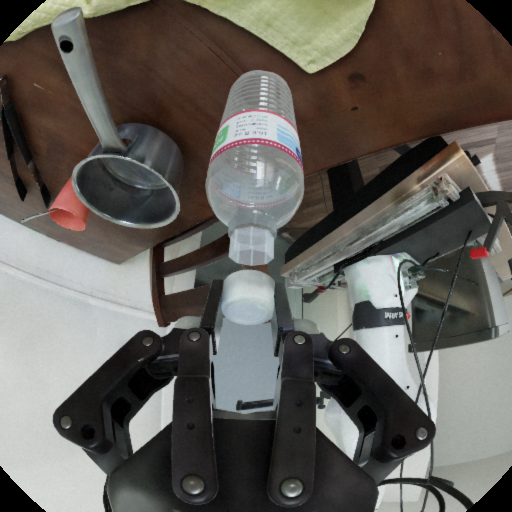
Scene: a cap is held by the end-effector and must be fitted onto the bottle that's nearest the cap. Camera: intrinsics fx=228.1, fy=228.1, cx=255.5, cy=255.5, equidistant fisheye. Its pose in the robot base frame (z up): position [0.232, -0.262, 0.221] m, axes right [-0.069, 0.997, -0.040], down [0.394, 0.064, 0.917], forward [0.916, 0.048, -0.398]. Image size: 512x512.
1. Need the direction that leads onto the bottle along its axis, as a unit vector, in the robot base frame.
[0.00, 0.00, -1.00]
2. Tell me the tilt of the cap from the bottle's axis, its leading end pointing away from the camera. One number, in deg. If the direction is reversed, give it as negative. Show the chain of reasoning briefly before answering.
If it were straight, the cap would be seen about 75° from end-on
It's seen about 51° from end-on
Its rear end leans 75 - 51 = 24° closer to the camera, so its leading end points farther from the camera
So: 24
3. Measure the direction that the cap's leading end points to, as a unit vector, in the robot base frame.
[0.40, 0.00, -0.92]
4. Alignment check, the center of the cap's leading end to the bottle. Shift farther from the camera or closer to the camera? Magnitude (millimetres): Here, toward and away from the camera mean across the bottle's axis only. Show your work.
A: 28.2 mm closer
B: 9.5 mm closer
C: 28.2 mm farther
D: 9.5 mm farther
Leading end at (249, 287), bottle at (250, 257)
Gap along the axis ≈ 14.2 mm
Pushed straight on, it lands at (250, 264)
Its miss has a component of 6.3 px farther from the camera
Scale that way ≈ 0.66 px/mm
Offset = 6.3 / 0.66 = 9.5 mm
So: B
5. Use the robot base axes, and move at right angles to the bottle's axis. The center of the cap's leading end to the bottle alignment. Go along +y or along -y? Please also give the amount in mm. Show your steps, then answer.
Move right ≈ -0.1 mm, along [-0.03, 1.00, 0.00]
Move farther from the camera ≈ -9.5 mm, along [1.00, 0.03, 0.00]
y: -0.1 × 1.0 + -9.5 × 0.03 = -0.4 mm
So: 0.4 mm -y
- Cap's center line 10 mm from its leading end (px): (248, 301)
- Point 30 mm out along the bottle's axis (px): (248, 312)
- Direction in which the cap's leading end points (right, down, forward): [0.01, -0.68, 0.73]
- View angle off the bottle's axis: 67 deg
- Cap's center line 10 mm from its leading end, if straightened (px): (248, 304)
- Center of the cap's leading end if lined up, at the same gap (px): (249, 282)
